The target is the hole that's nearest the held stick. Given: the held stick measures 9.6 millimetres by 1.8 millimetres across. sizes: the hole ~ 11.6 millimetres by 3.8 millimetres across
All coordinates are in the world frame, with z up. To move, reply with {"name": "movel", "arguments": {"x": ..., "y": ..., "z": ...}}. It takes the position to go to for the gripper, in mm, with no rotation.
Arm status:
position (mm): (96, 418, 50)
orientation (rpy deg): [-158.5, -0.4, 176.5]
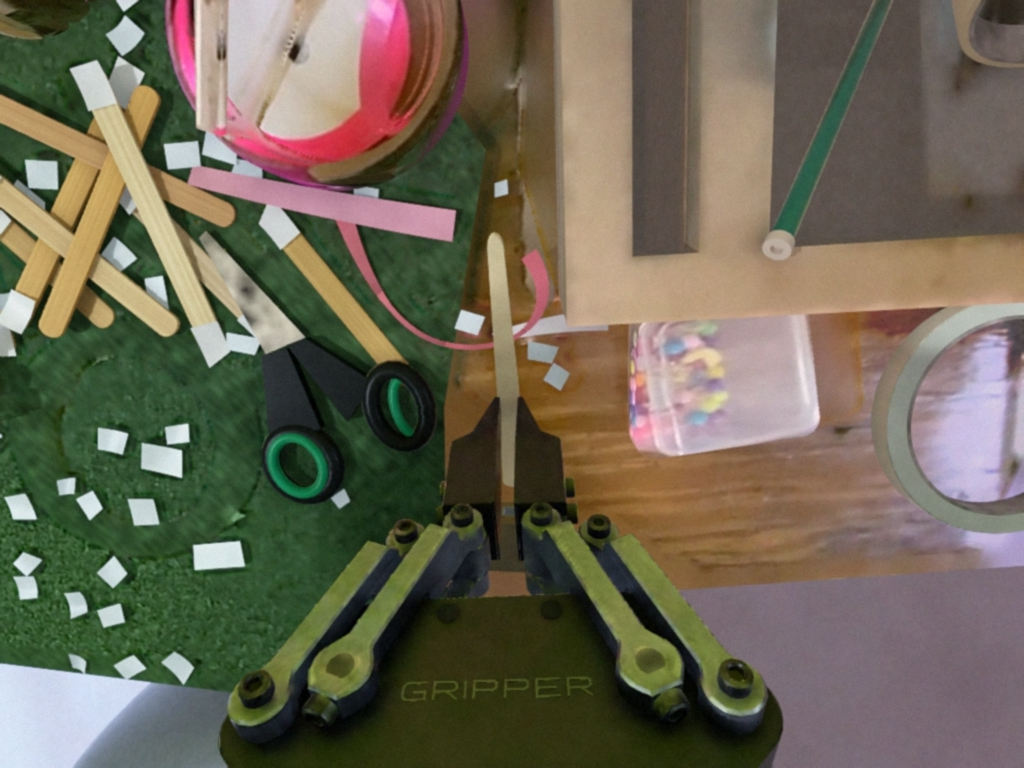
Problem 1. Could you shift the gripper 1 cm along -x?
{"name": "movel", "arguments": {"x": 86, "y": 418, "z": 50}}
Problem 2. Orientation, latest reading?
[-158.5, -0.4, 176.5]
